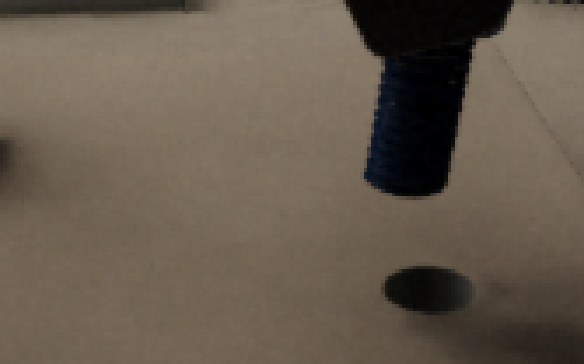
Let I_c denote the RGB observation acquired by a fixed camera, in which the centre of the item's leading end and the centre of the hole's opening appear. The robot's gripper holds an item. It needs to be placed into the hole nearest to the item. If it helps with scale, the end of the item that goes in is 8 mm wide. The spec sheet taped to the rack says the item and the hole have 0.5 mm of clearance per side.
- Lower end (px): (405, 178)
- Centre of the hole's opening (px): (429, 288)
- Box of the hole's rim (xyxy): [384, 266, 475, 312]
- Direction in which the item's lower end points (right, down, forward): [-0.13, 0.89, 0.44]

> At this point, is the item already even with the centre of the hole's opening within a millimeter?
No
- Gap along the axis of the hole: 13 mm
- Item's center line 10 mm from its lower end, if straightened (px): (407, 82)
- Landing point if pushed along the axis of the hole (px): (403, 291)
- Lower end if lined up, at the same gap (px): (432, 176)

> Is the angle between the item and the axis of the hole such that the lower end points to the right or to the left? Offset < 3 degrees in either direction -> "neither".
Left

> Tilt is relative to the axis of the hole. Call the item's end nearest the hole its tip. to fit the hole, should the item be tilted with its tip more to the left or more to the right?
right
